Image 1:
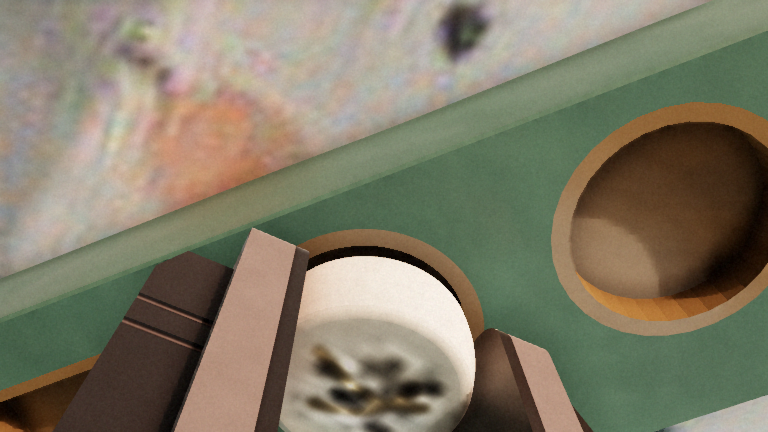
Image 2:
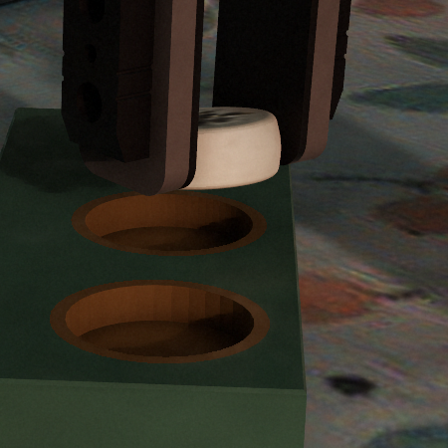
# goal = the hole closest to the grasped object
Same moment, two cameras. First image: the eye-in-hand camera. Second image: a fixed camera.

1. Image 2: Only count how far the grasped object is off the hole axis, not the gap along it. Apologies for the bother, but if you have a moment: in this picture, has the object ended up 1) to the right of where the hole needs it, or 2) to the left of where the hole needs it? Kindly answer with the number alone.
1
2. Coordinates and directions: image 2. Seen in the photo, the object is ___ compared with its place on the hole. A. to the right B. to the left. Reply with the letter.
A
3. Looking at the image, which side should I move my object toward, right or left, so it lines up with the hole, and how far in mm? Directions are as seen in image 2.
Left, 6.4 mm
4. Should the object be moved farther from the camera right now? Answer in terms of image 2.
Yes
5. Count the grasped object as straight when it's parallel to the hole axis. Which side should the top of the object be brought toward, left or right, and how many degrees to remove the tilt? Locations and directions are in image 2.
Right, 5°
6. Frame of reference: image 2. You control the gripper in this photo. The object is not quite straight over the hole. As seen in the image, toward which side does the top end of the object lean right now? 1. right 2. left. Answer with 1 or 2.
2
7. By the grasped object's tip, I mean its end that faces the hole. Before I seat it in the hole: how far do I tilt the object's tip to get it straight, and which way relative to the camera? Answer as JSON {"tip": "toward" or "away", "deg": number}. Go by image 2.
{"tip": "away", "deg": 7}
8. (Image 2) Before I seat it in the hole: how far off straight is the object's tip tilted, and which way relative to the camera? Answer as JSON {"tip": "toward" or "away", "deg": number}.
{"tip": "toward", "deg": 7}
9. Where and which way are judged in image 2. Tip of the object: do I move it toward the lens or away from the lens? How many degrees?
Away from the lens, 7°
